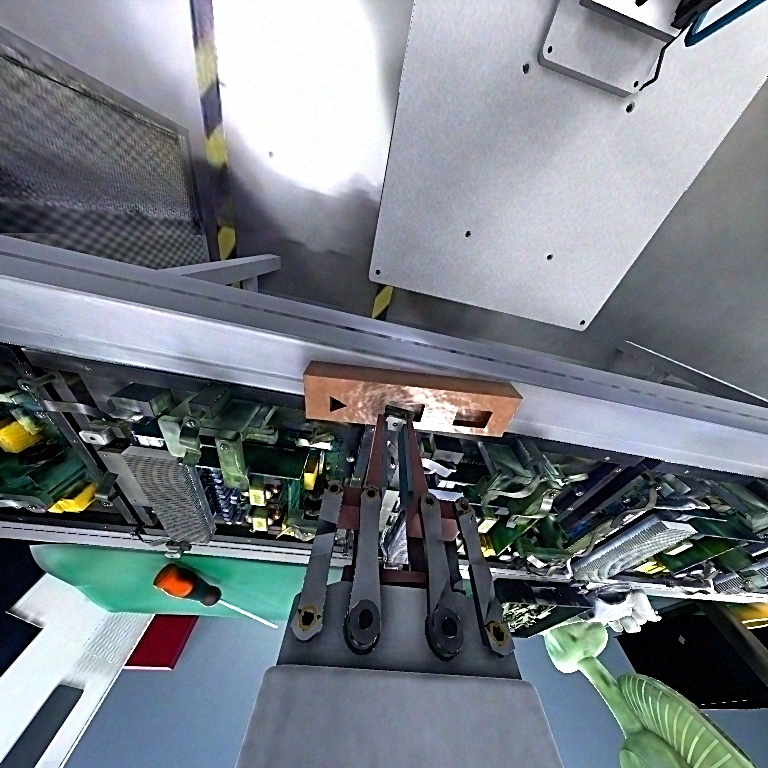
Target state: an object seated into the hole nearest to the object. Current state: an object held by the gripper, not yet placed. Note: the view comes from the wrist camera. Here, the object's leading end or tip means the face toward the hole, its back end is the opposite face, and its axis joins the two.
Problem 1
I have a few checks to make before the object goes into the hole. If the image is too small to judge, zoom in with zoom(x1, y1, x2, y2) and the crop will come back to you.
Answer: zoom(330, 370, 440, 480)
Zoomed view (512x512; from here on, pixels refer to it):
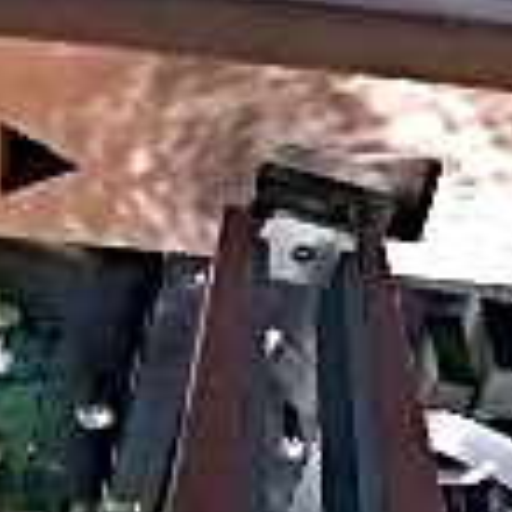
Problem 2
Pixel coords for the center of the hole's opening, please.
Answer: (350, 195)
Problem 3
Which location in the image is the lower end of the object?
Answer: (315, 206)
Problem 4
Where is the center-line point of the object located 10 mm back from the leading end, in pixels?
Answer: (318, 243)
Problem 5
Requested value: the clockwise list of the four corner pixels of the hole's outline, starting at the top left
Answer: (276, 143), (444, 161), (420, 243), (261, 227)
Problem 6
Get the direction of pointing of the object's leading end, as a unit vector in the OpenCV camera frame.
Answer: [0.01, -0.49, 0.87]
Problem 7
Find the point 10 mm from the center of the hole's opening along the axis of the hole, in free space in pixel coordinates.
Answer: (355, 233)
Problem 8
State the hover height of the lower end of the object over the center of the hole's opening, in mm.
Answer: 3.4 mm
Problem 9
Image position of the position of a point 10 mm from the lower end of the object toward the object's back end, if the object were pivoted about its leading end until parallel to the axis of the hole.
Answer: (319, 246)
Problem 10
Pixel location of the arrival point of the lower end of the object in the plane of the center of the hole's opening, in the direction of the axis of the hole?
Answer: (314, 194)
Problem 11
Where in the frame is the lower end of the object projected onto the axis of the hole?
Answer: (352, 207)
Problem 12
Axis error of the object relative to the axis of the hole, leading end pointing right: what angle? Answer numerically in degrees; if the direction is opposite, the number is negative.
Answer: 0
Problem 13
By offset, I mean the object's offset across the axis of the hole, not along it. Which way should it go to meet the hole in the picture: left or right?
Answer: Right
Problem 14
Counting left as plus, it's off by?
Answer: 6.3 mm
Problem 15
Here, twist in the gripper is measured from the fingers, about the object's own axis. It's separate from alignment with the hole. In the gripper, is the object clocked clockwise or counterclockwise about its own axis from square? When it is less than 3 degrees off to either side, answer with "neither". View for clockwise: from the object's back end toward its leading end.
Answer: Clockwise
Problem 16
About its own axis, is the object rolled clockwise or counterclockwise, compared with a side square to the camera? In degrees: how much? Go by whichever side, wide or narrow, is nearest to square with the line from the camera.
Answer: Clockwise, 22 degrees
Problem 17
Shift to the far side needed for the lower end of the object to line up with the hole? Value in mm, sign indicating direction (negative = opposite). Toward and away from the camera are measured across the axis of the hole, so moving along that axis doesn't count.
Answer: 1.0
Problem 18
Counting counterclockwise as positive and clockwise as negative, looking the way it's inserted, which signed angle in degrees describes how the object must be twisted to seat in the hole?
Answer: 9°
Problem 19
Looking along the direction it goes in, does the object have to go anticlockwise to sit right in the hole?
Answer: Yes
